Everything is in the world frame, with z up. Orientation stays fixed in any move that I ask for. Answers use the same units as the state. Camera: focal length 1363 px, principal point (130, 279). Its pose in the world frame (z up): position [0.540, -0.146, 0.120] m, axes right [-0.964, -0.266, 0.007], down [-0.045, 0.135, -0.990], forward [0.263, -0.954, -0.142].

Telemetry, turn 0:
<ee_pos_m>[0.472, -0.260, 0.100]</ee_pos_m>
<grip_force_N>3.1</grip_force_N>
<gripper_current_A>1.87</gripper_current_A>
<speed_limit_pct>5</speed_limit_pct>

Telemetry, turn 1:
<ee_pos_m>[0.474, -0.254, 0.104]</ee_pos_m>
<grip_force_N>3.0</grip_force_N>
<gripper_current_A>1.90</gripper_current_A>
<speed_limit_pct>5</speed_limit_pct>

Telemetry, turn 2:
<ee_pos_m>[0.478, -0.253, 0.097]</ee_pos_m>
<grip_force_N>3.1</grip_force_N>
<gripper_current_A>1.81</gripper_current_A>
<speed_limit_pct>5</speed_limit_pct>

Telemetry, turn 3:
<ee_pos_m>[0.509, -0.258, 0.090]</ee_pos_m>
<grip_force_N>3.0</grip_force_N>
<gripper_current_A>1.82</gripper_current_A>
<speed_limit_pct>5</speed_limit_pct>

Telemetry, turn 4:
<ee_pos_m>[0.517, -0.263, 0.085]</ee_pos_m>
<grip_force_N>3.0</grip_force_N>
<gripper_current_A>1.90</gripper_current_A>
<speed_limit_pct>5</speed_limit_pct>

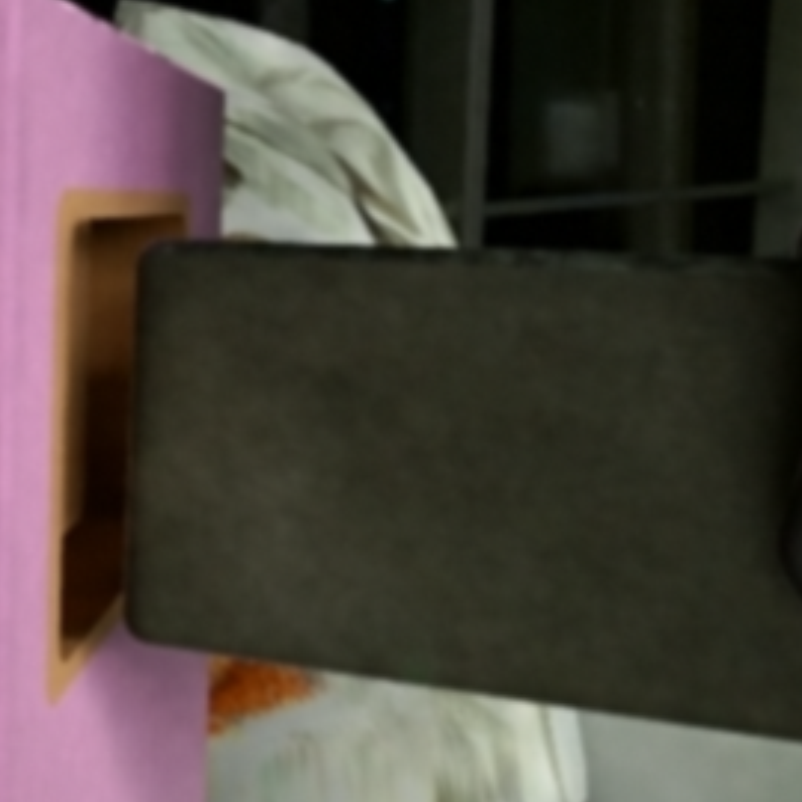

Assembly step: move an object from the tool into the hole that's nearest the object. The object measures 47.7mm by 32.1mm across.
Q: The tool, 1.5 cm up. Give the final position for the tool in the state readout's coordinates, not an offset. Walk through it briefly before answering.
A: Now at [0.517, -0.263, 0.085]
Move by [0.000, 0.000, 0.015]
x: 0.517 + 0.000 = 0.517
y: -0.263 + 0.000 = -0.263
z: 0.085 + 0.015 = 0.100
Answer: [0.517, -0.263, 0.100]
